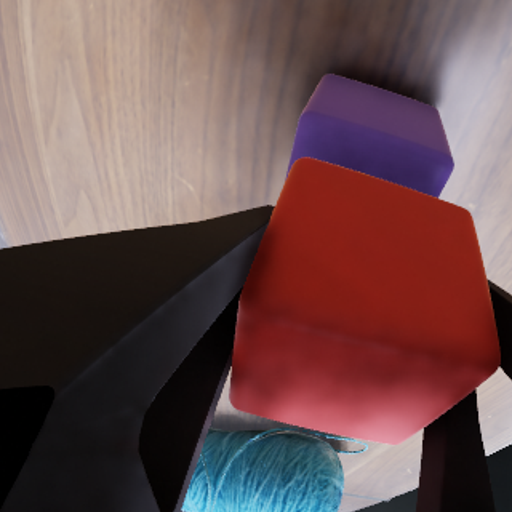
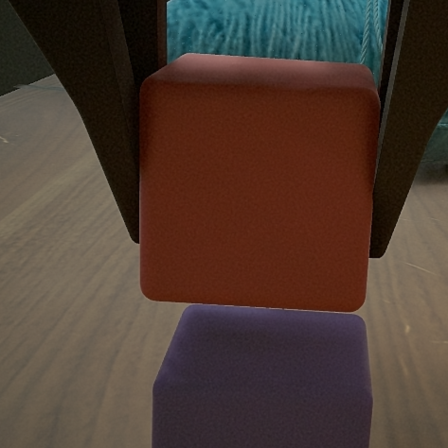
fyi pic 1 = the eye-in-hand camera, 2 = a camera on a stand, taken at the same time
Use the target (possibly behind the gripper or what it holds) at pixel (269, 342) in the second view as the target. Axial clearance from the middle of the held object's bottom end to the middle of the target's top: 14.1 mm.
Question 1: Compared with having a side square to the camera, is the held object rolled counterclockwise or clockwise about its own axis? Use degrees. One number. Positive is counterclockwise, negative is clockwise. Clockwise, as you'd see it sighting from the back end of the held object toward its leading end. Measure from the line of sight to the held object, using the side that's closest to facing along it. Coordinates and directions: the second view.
-4
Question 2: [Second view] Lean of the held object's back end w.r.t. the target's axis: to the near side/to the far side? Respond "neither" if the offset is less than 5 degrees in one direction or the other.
neither
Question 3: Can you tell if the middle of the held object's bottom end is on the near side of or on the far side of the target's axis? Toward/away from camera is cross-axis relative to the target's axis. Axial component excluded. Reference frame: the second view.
Far side
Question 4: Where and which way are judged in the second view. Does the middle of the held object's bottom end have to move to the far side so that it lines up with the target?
No
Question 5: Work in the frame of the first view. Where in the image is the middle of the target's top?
[357, 202]
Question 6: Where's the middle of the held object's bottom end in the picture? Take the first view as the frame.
[361, 244]
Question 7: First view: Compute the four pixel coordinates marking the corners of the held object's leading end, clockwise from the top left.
[298, 150], [473, 207], [404, 312], [269, 275]
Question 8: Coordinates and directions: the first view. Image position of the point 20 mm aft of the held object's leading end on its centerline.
[354, 306]
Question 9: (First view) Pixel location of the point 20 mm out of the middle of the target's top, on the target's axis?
[350, 251]
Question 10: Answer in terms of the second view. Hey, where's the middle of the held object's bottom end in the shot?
[260, 273]
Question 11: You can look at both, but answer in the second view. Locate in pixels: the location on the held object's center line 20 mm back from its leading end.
[264, 178]
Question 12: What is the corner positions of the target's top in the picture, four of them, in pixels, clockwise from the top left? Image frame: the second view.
[186, 299], [364, 311], [371, 393], [153, 380]
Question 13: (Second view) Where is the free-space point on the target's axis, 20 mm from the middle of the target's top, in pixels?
[275, 250]
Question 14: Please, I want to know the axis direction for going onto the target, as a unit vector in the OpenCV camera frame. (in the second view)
[-0.07, 0.95, 0.29]
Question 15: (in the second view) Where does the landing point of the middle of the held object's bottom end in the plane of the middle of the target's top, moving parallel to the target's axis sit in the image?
[257, 337]
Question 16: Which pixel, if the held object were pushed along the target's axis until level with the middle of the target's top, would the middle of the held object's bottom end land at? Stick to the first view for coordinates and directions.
[364, 211]
